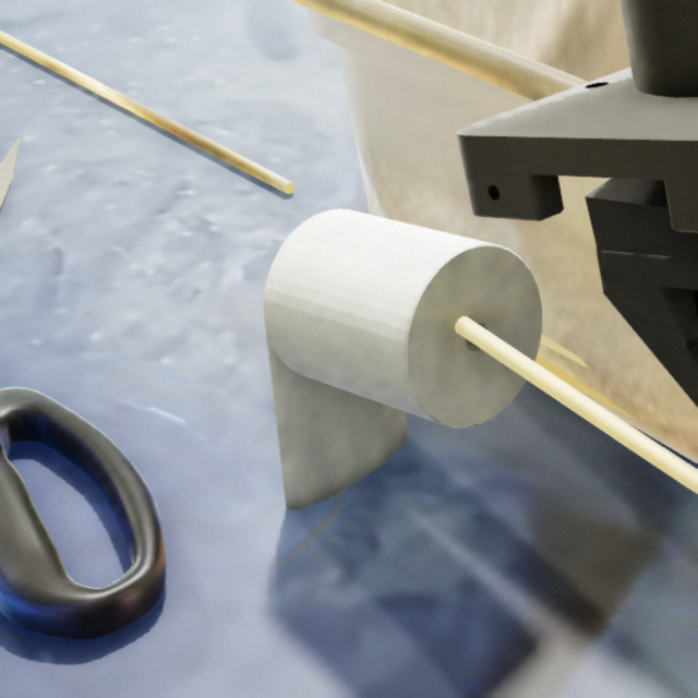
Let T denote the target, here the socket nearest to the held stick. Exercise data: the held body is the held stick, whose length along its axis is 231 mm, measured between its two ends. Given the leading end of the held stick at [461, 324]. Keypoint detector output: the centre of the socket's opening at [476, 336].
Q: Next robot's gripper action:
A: Tilt the held stick's tail end 14 degrees toward the top of the picture and 8 degrees to the near side, pivoting on its leading end. Shift the held stick 1.6 mm toward the bottom of the picture and 6.9 mm to the far side. Then slide it straight in.

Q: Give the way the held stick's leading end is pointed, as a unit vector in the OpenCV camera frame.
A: [-0.64, -0.45, 0.63]

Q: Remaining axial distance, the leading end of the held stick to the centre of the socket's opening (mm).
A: 1.4 mm

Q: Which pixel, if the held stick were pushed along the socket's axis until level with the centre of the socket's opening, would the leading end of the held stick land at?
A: [457, 323]
